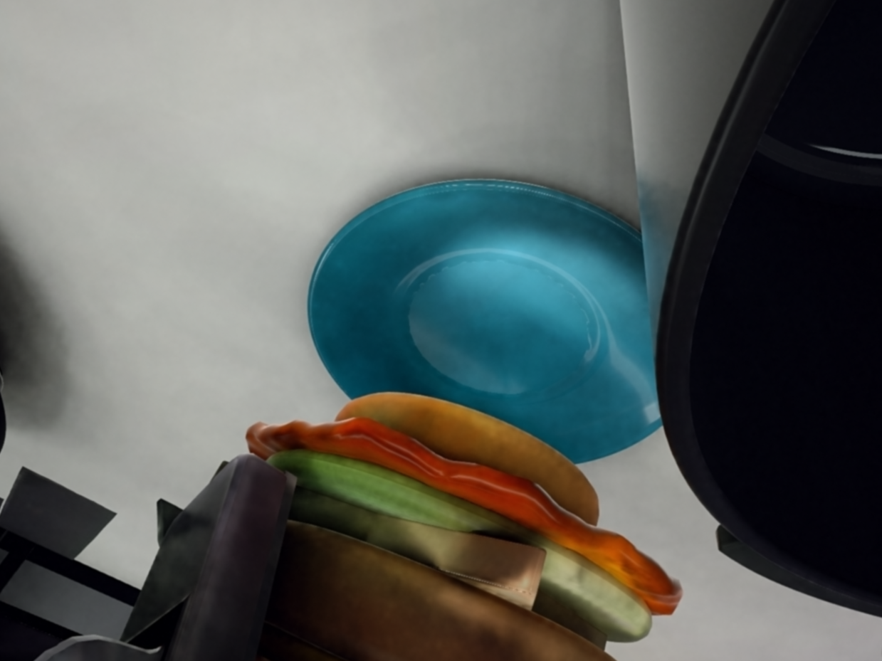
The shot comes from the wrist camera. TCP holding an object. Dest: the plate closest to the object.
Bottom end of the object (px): (468, 454)
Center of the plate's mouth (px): (492, 357)
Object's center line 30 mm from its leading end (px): (412, 613)
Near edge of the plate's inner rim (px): (526, 201)
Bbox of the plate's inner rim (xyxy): [320, 198, 687, 464]
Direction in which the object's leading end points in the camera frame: [0.35, -0.81, 0.48]
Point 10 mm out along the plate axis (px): (486, 386)
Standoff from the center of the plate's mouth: 39.4 mm
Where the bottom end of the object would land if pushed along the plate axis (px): (497, 319)
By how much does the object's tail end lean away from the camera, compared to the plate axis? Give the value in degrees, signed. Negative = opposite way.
15
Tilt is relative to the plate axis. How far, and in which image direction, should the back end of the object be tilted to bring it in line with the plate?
7° to the right
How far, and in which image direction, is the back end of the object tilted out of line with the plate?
7° to the left
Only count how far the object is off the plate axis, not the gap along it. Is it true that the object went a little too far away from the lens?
No
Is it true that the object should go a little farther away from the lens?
Yes
